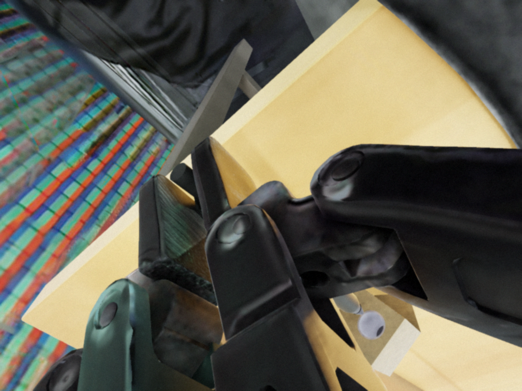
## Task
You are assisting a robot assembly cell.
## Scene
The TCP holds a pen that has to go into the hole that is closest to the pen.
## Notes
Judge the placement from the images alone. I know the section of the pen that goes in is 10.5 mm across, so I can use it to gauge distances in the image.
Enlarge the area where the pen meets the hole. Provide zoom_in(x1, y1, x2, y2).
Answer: zoom_in(310, 260, 410, 360)
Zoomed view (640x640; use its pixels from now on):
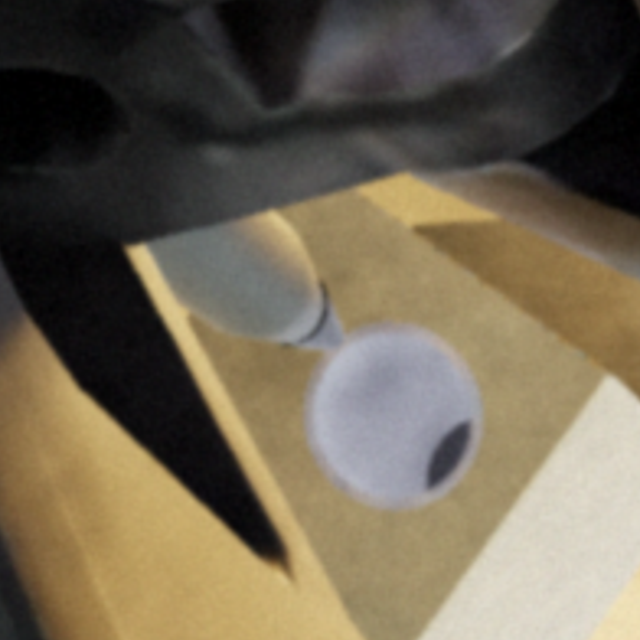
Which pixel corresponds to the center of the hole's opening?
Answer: (391, 414)
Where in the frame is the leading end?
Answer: (331, 337)
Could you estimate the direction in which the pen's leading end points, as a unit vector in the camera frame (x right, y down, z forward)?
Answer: [0.56, 0.50, 0.66]
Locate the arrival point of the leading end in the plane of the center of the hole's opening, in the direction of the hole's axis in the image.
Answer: (372, 366)
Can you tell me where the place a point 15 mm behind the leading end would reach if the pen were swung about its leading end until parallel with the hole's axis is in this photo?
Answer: (264, 287)
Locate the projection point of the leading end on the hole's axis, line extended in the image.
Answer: (350, 385)
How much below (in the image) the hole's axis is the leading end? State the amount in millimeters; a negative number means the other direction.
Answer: -4.2
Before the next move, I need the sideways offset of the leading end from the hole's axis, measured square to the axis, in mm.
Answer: 4.3
